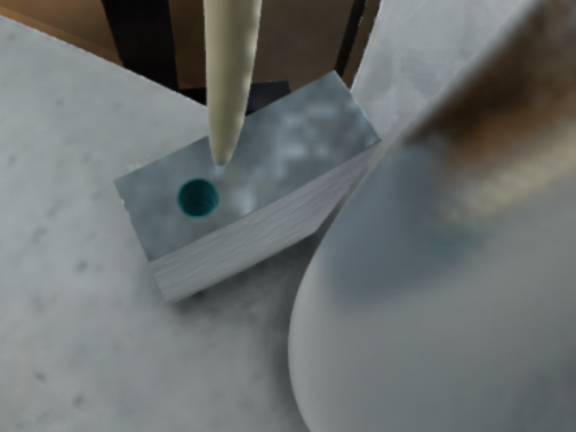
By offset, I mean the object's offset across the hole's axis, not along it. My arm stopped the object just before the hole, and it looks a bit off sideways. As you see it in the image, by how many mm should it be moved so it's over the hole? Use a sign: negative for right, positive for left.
+4 mm
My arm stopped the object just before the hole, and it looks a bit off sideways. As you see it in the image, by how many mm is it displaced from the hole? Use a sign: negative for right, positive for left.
-4 mm
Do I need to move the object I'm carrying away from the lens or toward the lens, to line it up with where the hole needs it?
I need to move it toward the lens.
